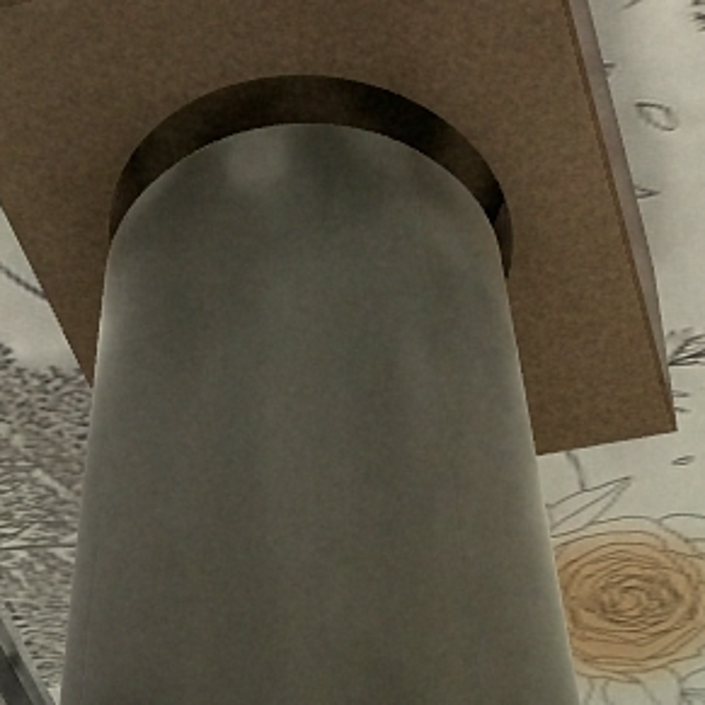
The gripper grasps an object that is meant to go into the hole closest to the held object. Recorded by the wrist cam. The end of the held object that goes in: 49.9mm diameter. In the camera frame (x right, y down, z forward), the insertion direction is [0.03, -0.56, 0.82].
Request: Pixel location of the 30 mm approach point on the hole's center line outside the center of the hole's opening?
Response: [293, 403]

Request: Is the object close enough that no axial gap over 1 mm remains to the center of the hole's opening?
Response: no

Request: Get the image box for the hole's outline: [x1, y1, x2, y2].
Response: [110, 75, 512, 394]

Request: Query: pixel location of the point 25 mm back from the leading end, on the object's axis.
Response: [309, 416]

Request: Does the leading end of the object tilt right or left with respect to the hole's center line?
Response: left

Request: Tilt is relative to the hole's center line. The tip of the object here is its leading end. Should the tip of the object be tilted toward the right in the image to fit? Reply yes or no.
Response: yes

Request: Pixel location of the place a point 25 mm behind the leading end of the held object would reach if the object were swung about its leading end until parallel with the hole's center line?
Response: [289, 415]

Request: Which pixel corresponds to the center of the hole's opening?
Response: [310, 245]

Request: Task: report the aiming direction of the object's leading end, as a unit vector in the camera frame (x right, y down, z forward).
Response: [-0.06, -0.57, 0.82]

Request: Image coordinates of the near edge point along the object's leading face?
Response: [322, 118]

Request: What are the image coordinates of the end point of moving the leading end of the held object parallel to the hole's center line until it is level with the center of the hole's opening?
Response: [308, 241]

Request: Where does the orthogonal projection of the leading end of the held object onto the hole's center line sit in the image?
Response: [306, 281]

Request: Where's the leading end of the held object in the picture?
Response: [304, 278]

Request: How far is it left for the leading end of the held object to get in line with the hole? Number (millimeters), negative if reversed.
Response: 0
